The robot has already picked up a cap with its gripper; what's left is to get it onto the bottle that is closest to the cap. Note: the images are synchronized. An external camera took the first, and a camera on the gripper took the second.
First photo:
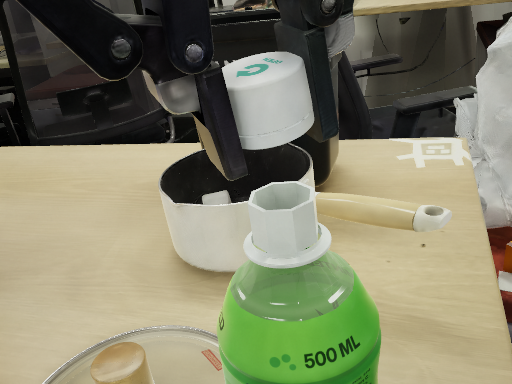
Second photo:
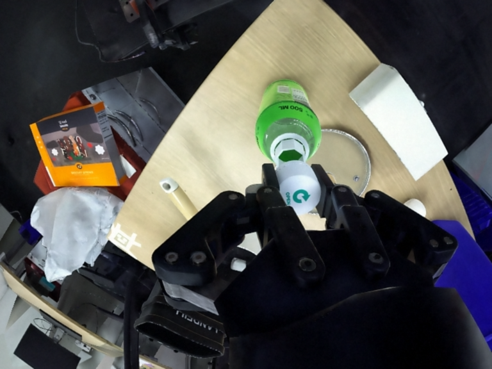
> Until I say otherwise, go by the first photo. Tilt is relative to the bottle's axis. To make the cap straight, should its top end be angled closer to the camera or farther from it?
It should be angled farther from the camera.
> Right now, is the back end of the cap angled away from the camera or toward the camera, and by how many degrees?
Toward the camera, 6 degrees
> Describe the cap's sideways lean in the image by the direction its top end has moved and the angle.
Left, 5°
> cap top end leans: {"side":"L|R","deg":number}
{"side":"L","deg":5}
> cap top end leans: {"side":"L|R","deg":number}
{"side":"L","deg":5}
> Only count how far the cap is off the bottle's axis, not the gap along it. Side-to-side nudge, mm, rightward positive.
0.9 mm
